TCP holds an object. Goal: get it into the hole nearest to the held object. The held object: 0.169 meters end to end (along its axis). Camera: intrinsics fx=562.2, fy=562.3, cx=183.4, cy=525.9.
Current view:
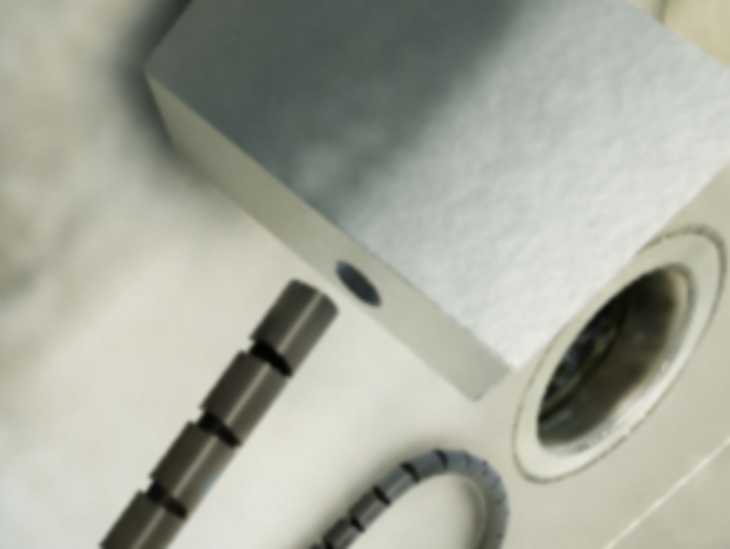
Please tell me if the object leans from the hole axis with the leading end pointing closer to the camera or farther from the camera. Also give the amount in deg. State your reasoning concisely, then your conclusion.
If it were straight, the object would be seen about 76° from end-on
It's seen about 66° from end-on
Its rear end leans 76 - 66 = 10° closer to the camera, so its leading end points farther from the camera
Final answer: farther, 10°

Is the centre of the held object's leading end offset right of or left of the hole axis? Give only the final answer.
left

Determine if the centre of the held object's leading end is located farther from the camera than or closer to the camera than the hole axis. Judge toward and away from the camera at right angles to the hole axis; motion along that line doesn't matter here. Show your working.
Leading end at x=316, y=293, hole at x=357, y=284
Gap along the axis ≈ 7.3 mm
Pushed straight in, it lands at x=346, y=260
Its miss has a component of 9.2 px closer to the camera
Scale that way ≈ 1.88 px/mm
Offset = 9.2 / 1.88 = 4.9 mm
Final answer: closer

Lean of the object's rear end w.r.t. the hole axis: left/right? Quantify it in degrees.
right, 6°
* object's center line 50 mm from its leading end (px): x=153, y=517
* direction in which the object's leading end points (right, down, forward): [0.59, -0.81, -0.03]
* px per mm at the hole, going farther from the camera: 1.8
